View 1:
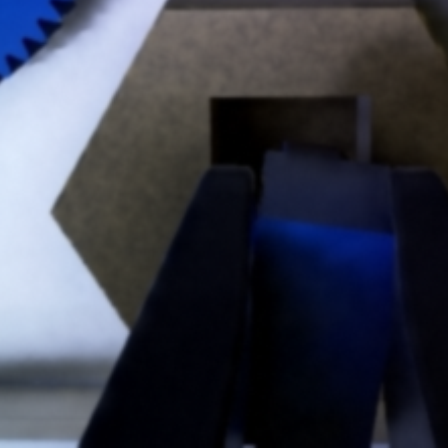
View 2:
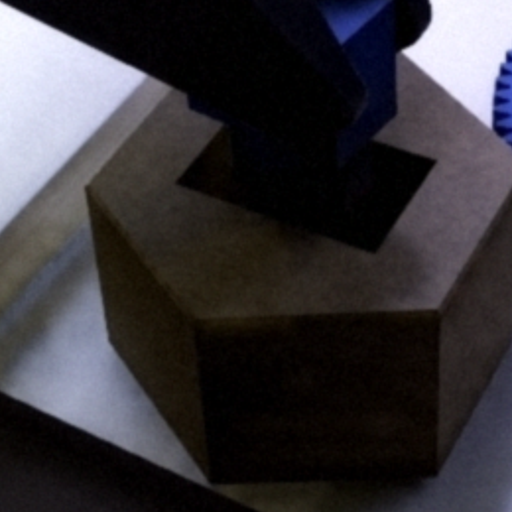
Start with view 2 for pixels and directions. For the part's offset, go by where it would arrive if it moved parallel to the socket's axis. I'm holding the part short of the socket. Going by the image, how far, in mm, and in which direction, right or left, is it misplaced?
1.1 mm, left
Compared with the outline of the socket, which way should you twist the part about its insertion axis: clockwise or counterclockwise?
Twist it counterclockwise.
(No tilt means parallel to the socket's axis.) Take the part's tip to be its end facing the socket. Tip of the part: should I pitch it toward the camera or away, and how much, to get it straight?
Away, 2°
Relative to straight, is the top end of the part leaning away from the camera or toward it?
It leans 2 degrees away from the camera.
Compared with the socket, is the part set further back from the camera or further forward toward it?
Further forward
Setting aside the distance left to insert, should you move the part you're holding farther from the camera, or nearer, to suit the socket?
Farther
